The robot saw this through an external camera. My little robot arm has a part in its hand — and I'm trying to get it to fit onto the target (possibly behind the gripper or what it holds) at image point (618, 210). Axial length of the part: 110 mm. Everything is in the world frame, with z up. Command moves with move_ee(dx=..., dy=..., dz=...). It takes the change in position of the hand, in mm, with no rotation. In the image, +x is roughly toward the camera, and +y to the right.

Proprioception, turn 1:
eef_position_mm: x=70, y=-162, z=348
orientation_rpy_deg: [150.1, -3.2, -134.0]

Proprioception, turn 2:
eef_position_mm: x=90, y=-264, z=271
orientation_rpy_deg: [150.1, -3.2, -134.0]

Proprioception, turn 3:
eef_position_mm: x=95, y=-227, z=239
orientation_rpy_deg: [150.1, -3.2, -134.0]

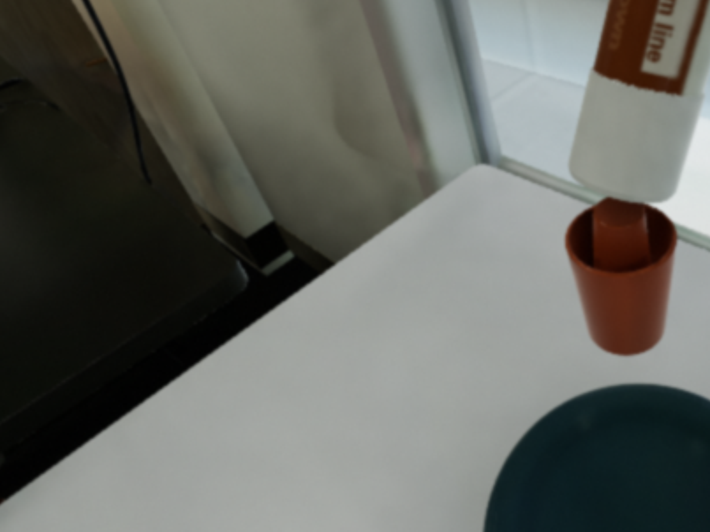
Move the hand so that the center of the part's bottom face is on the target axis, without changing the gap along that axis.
move_ee(dx=1, dy=-1, dz=0)
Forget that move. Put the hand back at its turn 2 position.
move_ee(dx=-5, dy=-37, dz=32)
